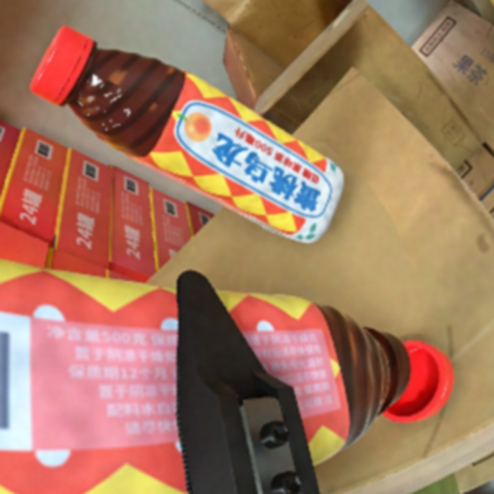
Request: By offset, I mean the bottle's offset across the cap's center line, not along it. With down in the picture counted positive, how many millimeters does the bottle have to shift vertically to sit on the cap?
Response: 2.8 mm
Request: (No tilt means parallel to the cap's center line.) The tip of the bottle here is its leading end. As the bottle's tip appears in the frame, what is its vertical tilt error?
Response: Tip tilted up
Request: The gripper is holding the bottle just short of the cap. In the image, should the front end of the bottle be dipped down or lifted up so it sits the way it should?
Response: down
